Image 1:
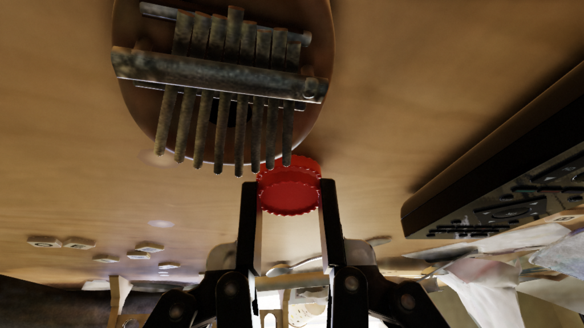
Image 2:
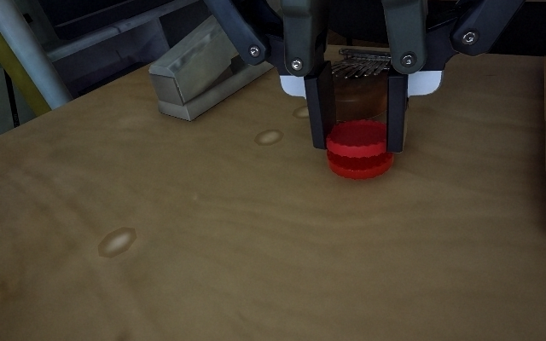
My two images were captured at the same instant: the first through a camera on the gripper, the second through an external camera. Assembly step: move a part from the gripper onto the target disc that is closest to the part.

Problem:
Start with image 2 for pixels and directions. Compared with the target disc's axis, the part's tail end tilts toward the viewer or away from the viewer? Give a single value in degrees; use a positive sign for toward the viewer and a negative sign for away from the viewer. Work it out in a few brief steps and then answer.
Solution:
If it were straight, the part would be seen about 56° from end-on
It's seen about 65° from end-on
Its tail end leans 65 - 56 = 9° away from the viewer, so its leading end points toward the viewer
=> -9
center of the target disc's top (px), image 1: (288, 181)
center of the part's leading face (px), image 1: (289, 189)
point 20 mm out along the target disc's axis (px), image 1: (290, 221)
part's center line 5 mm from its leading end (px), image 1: (289, 198)
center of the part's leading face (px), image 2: (359, 143)
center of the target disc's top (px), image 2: (359, 150)
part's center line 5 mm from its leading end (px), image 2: (358, 133)
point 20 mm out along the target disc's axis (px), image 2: (357, 114)
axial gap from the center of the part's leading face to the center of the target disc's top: 4.2 mm
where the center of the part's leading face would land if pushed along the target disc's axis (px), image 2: (359, 150)
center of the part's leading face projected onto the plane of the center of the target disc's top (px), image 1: (289, 181)
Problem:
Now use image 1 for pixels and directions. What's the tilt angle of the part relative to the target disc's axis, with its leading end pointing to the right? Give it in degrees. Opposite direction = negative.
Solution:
1
